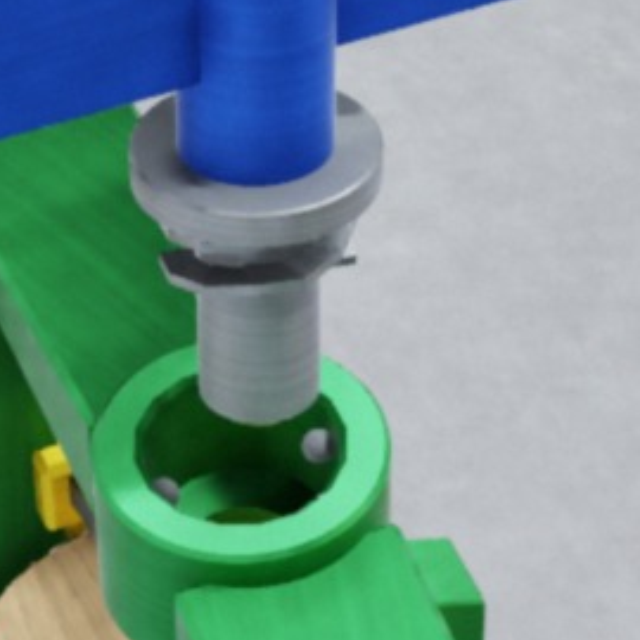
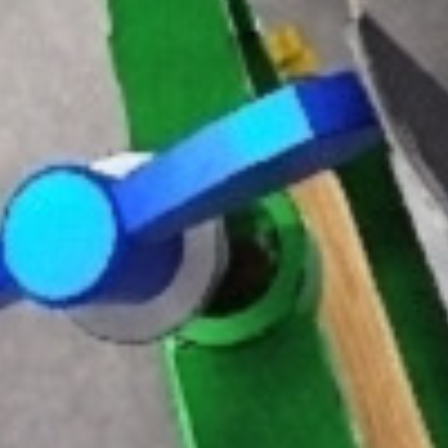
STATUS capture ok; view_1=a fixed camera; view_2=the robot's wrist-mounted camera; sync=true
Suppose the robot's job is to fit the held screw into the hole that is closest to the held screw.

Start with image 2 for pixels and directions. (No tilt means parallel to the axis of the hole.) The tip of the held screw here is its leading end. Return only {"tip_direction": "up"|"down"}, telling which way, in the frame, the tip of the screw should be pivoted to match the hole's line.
{"tip_direction": "down"}
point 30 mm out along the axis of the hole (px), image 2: [164, 198]
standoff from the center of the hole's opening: 0.0049 m
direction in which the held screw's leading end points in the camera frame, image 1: [0.04, 0.79, 0.62]
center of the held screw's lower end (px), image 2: [195, 253]
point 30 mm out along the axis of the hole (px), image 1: [232, 233]
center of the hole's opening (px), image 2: [215, 249]
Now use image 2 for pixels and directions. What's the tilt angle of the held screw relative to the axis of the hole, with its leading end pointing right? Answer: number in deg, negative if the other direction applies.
2
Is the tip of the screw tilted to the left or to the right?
The tip is tilted to the right.
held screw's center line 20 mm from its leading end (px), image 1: [257, 232]
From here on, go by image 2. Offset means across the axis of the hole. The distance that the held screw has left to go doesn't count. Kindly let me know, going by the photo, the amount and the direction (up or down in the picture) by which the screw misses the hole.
Down, 1.5 mm
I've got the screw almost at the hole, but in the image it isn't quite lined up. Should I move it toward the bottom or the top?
top
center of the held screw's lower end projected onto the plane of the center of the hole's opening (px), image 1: [260, 430]
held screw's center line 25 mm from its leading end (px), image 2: [142, 245]
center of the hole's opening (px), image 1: [241, 444]
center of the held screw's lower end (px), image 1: [259, 398]
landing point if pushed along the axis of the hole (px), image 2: [202, 260]
